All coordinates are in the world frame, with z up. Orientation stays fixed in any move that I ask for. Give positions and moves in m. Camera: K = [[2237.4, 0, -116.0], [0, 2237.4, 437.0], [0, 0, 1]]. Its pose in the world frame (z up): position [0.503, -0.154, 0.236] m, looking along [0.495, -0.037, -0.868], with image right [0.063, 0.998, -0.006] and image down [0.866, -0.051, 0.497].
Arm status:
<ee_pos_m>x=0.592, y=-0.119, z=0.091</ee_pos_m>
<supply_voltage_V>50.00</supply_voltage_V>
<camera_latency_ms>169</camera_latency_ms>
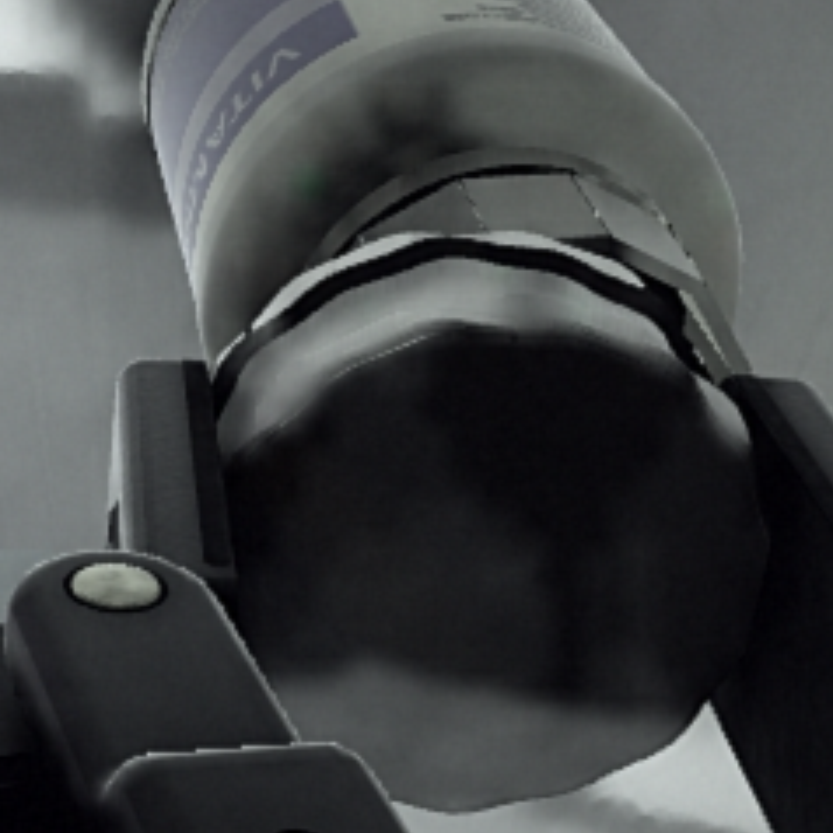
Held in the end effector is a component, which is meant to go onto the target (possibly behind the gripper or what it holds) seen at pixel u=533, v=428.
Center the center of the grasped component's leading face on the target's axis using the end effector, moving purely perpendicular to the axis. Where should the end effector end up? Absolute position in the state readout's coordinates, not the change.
x=0.595, y=-0.110, z=0.091
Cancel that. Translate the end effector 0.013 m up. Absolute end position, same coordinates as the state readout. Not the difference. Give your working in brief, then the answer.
Now at x=0.592, y=-0.119, z=0.091
Move by x=0.000, y=0.000, z=0.013
x: 0.592 + 0.000 = 0.592
y: -0.119 + 0.000 = -0.119
z: 0.091 + 0.013 = 0.104
=> x=0.592, y=-0.119, z=0.104
